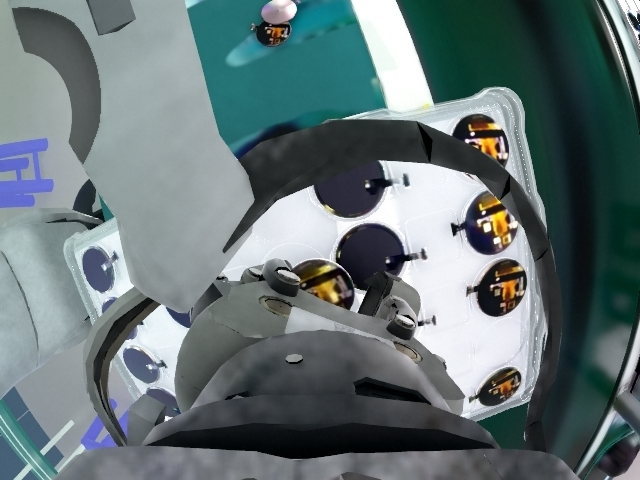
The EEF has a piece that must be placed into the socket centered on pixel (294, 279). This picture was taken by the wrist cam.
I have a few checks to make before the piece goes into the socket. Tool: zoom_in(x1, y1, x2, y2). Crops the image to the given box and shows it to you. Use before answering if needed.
zoom_in(230, 180, 430, 380)
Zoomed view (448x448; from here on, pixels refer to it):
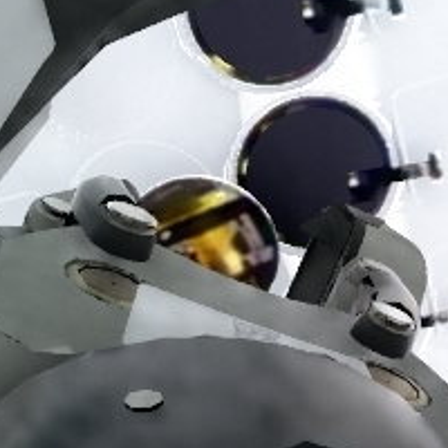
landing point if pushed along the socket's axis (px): [201, 239]
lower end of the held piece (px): [198, 251]
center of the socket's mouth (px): [144, 222]
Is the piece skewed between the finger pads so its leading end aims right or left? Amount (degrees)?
Hard to tell from this view: somewhere between 9 degrees left and 28 degrees right. A closer look or another angle would help.
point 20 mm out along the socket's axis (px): [132, 247]
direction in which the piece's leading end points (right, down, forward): [0.11, -0.23, 0.97]
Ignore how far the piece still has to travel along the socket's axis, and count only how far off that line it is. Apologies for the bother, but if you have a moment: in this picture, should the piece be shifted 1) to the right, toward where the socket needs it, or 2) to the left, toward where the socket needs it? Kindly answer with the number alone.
2
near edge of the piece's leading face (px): [225, 179]
